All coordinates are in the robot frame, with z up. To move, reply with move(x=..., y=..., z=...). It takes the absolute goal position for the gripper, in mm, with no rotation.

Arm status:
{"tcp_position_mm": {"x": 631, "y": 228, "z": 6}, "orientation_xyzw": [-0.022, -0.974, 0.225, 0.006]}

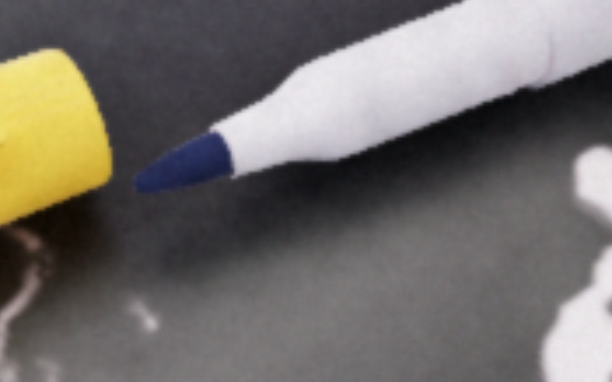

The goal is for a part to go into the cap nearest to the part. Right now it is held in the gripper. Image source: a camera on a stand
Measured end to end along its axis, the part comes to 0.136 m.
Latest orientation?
[-0.022, -0.974, 0.225, 0.006]
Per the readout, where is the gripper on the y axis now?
228
